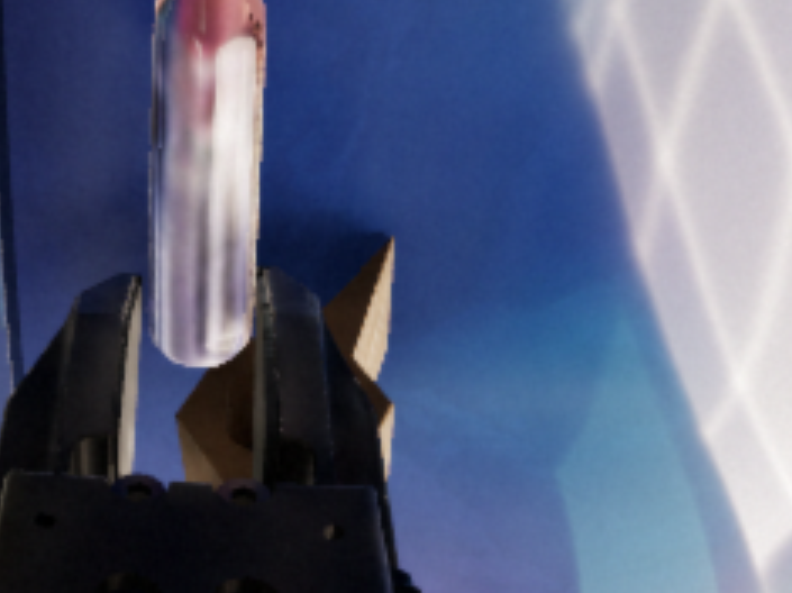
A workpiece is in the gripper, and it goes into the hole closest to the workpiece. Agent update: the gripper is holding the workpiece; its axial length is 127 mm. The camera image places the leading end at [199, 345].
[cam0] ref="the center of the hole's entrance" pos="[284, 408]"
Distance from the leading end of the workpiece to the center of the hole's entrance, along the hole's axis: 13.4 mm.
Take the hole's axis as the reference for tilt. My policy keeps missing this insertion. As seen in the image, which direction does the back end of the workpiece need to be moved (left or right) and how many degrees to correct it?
Left, 5 degrees
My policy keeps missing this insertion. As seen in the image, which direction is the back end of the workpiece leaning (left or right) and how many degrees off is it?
Right, 5 degrees
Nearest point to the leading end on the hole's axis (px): [283, 363]
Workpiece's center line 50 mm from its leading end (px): [207, 81]
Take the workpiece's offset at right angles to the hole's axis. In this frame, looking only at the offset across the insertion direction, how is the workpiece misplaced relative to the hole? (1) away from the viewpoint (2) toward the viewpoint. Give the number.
1
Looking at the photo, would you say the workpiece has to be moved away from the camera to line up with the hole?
No
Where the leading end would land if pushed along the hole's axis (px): [204, 391]
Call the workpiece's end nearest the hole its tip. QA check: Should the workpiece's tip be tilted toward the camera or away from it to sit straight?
The tip should be tilted 12° away from the camera.
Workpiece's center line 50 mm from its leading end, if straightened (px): [174, 123]
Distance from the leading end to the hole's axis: 14 mm
